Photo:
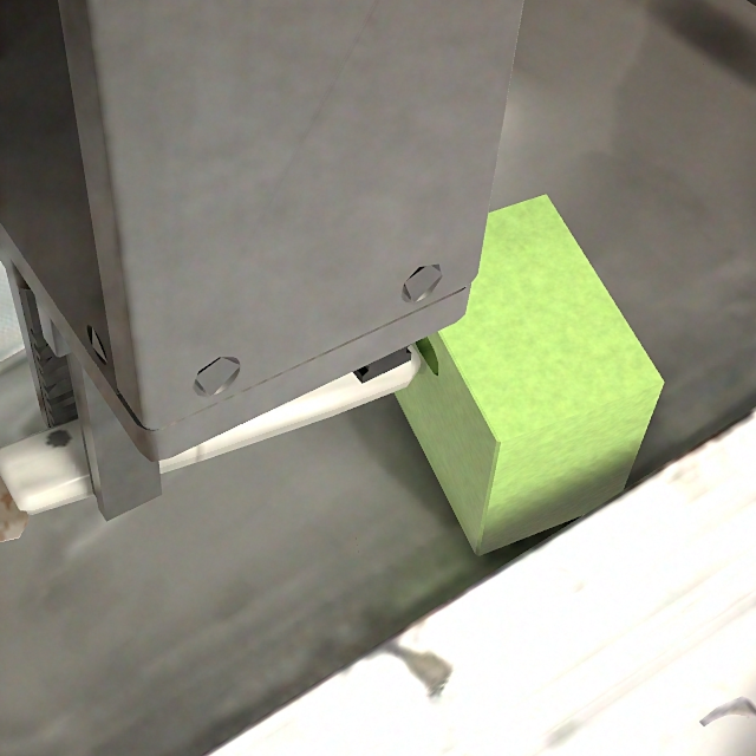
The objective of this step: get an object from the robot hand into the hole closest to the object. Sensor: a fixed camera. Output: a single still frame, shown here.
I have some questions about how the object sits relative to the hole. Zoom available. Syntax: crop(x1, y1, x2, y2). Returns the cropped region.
crop(340, 270, 500, 430)
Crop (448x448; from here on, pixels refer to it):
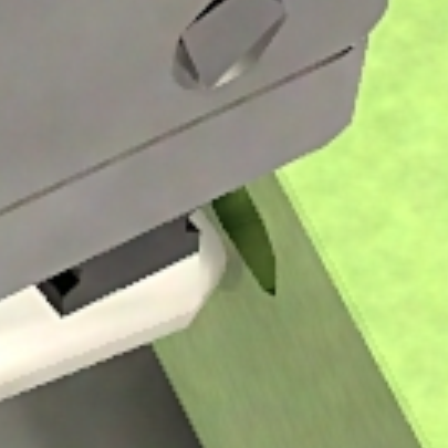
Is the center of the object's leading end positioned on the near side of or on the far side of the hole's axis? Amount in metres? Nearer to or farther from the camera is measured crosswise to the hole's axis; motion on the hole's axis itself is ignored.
0.0018 m to the far side
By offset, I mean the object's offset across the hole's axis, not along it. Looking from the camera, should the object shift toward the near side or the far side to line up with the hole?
Near side
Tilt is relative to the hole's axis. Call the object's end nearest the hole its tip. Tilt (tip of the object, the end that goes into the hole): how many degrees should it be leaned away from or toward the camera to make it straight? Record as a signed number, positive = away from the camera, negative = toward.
-15°
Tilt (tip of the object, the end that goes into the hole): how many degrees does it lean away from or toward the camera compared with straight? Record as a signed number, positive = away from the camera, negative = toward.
15°
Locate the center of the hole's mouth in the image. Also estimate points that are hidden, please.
[224, 188]
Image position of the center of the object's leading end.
[188, 210]
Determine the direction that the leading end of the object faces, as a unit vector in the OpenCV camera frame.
[0.83, -0.29, 0.47]
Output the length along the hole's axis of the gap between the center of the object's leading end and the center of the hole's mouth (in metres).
0.0030
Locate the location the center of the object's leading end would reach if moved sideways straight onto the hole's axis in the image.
[190, 199]
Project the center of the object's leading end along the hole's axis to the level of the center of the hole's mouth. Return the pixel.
[221, 198]
